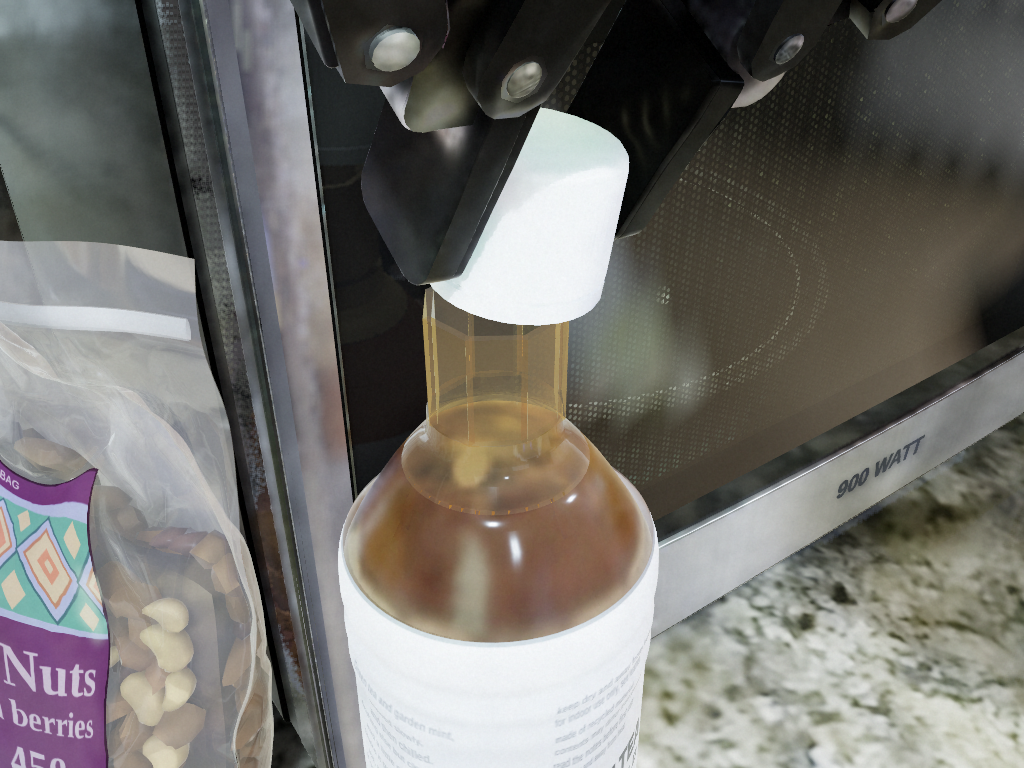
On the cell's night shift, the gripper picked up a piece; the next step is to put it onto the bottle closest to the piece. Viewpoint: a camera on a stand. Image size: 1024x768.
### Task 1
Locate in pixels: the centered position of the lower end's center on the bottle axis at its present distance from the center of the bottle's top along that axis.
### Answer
(494, 282)

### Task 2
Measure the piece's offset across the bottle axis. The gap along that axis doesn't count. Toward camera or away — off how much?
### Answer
1.8 mm away from the camera.

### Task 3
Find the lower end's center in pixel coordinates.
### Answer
(513, 276)

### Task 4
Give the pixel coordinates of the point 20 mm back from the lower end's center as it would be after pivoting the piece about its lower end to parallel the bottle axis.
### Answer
(513, 162)

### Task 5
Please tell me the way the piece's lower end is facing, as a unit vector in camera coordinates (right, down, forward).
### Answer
[-0.13, 0.81, 0.57]

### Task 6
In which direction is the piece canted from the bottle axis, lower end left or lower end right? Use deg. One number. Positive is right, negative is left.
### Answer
-8

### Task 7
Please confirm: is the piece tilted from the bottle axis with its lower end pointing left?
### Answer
yes

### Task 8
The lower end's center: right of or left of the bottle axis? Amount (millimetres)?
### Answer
right, 3.1 mm

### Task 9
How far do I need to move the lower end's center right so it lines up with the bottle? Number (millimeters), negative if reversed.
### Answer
-3.1

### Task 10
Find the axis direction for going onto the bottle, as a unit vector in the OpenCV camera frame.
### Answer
[0.00, 0.82, 0.57]

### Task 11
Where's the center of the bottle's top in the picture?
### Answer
(495, 302)

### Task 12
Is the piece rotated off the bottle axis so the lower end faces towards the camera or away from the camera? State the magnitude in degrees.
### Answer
away, 1 degree

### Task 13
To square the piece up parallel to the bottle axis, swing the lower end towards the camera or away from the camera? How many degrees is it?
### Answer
towards, 1 degree

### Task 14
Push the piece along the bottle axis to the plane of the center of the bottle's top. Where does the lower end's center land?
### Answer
(513, 297)

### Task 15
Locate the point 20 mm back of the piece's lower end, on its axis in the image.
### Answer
(530, 163)

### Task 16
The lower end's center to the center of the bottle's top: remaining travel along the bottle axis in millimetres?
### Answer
3.9 mm

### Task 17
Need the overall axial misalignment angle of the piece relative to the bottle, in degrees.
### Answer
8 degrees
